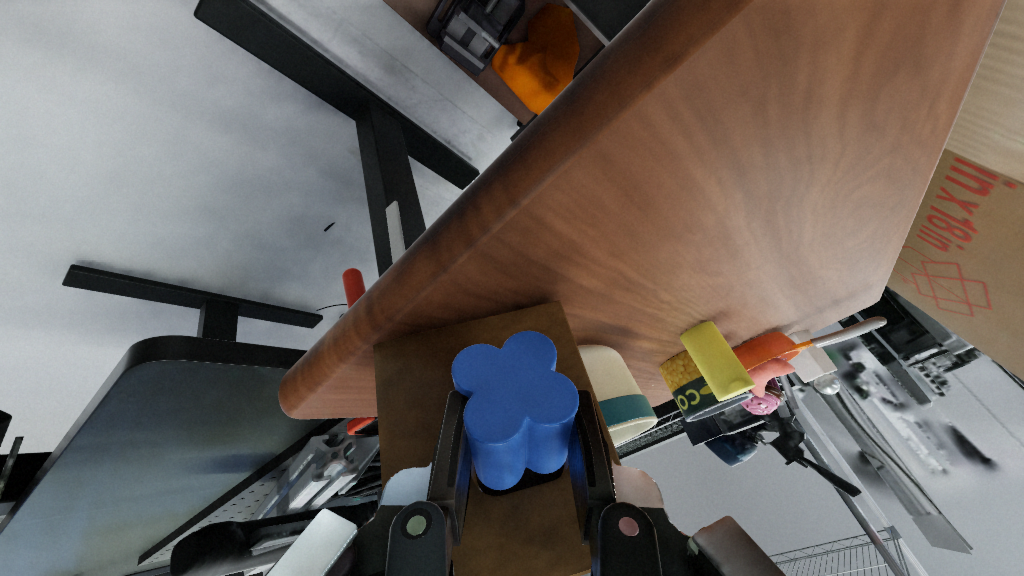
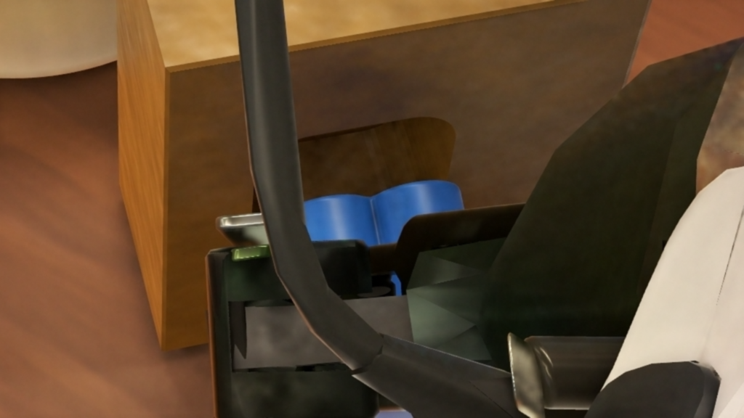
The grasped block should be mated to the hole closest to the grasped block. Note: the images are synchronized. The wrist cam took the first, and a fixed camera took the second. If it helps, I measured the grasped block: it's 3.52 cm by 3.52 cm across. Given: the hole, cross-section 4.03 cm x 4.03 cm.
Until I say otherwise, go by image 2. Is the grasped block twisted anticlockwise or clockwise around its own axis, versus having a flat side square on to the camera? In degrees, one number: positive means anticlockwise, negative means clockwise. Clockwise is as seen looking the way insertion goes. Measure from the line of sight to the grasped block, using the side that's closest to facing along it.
-6.5
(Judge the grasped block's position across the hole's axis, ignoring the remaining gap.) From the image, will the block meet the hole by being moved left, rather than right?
Yes
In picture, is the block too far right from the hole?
Yes
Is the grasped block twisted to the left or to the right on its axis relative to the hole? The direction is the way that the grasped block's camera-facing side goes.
Left
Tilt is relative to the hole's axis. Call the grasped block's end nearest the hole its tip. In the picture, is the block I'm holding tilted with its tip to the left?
No
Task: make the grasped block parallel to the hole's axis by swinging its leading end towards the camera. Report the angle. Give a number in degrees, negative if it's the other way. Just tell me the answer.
-11.4
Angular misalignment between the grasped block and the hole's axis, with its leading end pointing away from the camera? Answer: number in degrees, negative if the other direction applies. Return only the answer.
-11.4
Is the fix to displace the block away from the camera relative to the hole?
Yes
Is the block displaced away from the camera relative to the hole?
No
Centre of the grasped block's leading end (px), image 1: (514,434)
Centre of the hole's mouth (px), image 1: (514,434)
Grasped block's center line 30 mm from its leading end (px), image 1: (513,396)
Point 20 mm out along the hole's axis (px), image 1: (513,423)
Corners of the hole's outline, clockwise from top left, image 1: (457,398), (547,375), (577,473), (476,503)
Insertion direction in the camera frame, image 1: [0.02, 0.53, 0.85]
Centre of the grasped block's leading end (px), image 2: (366,217)
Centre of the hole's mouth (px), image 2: (352,183)
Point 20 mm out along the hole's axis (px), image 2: (378,269)
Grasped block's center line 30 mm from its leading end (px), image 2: (395,364)
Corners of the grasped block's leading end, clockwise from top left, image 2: (279,202), (463,172), (447,230), (275,258)
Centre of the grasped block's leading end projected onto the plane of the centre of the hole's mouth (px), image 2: (354,177)
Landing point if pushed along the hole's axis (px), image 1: (514,439)
